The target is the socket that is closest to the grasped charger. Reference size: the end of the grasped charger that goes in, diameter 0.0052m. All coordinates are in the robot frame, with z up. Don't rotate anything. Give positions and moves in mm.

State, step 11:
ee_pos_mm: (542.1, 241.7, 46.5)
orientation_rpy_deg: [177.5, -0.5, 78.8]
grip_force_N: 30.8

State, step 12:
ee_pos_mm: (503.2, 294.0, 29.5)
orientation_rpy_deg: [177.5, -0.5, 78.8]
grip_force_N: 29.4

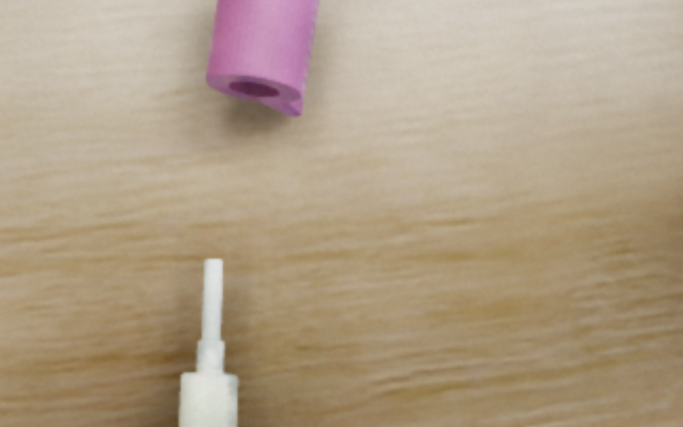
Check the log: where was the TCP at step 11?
(542.1, 241.7, 46.5)
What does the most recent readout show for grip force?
29.4 N
